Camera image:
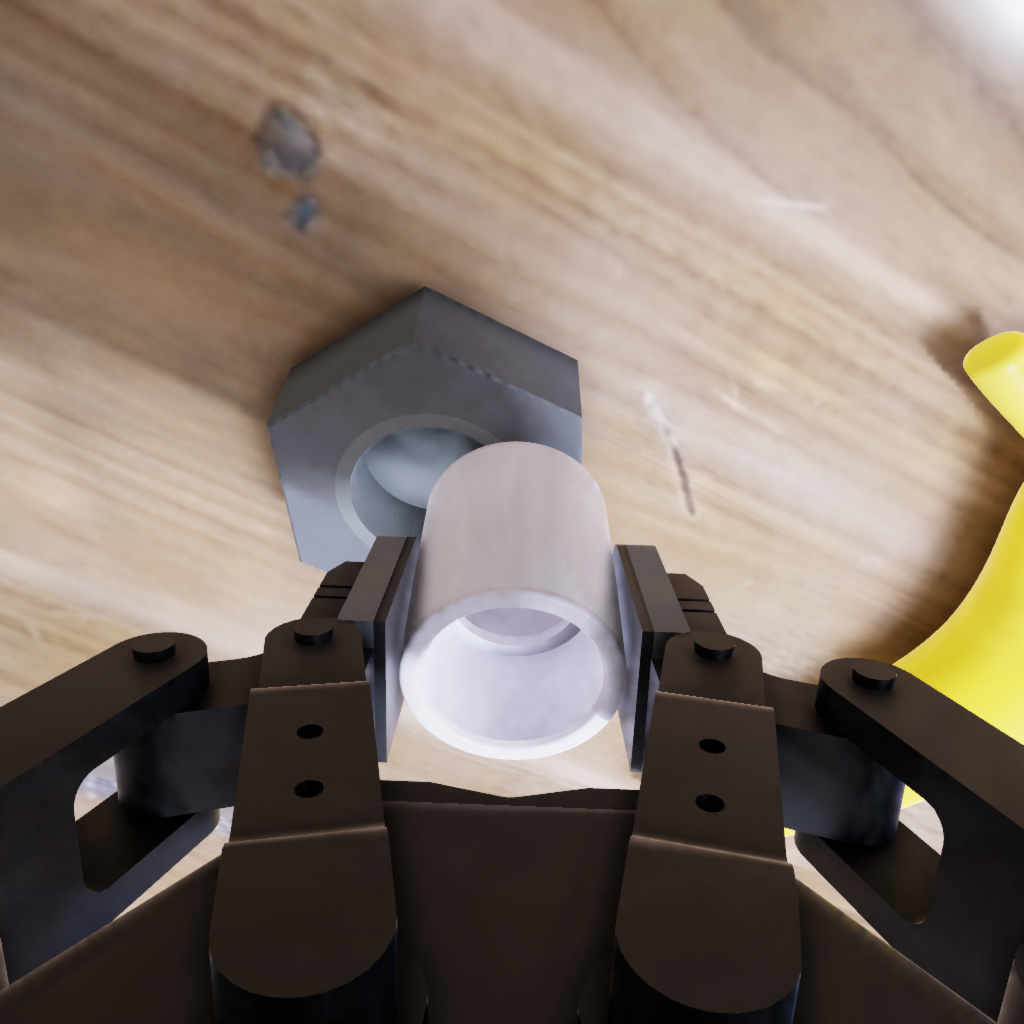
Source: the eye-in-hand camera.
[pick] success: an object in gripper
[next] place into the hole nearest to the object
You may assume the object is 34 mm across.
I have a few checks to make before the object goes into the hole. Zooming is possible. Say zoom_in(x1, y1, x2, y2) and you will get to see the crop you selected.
zoom_in(220, 340, 820, 940)
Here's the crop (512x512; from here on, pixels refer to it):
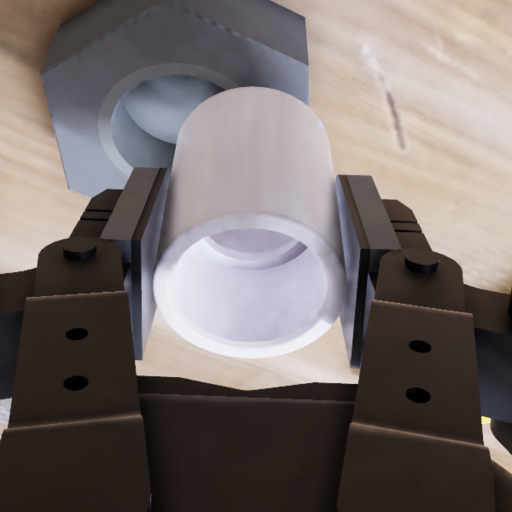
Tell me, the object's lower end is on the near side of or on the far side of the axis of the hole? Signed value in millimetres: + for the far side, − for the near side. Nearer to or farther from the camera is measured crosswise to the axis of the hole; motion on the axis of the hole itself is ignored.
-12.8
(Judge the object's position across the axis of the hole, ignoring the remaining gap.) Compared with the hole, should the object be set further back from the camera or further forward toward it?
Further back
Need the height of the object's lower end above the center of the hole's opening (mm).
21.6
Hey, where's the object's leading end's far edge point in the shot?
[245, 213]
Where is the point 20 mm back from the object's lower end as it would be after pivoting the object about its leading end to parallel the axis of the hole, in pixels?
[251, 215]
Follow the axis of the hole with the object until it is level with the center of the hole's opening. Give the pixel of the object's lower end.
[254, 97]
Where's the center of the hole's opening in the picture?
[180, 133]
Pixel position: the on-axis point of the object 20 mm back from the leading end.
[251, 208]
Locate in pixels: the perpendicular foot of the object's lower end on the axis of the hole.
[172, 189]
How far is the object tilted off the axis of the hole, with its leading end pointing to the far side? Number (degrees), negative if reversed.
+5
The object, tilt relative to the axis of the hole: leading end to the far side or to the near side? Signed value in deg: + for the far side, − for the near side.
+5
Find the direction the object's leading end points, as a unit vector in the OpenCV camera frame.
[0.02, -0.54, 0.84]
